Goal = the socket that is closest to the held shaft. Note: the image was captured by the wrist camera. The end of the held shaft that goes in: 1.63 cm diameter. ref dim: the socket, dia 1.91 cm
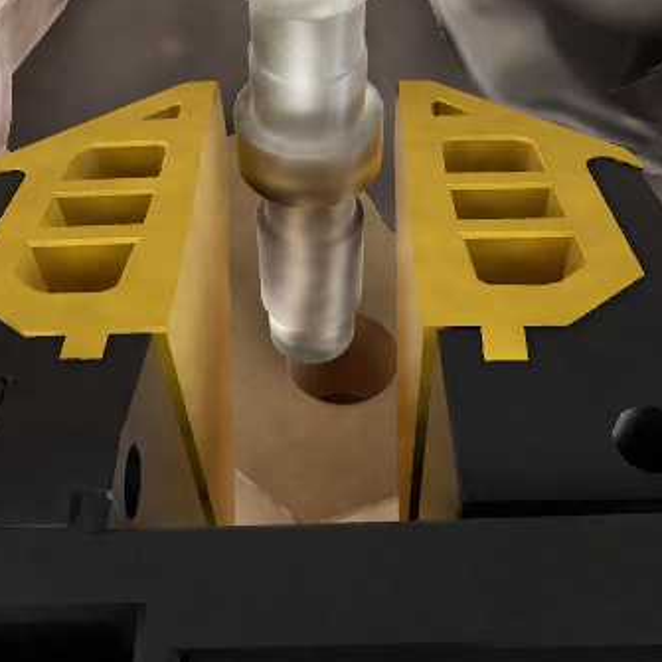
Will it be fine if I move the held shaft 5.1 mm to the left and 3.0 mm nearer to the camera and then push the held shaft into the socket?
No. That move goes the wrong way. Shift the held shaft 5.1 mm to the right and 3.0 mm nearer to the camera. Then slide it straight in.
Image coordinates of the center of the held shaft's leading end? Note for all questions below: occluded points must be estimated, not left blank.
(312, 331)
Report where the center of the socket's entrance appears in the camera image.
(342, 356)
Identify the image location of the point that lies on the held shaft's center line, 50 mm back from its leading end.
(309, 106)
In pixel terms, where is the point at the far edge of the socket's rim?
(341, 311)
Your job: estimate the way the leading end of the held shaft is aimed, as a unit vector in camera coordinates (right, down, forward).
[0.01, 0.64, 0.77]
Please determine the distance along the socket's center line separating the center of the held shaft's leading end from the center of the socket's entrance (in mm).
3.0 mm
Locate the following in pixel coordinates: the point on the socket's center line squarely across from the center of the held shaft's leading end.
(342, 346)
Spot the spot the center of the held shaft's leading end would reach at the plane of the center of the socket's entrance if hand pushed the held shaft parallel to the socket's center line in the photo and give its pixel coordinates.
(312, 342)
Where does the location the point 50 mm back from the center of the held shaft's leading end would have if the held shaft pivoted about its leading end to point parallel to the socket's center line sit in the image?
(307, 109)
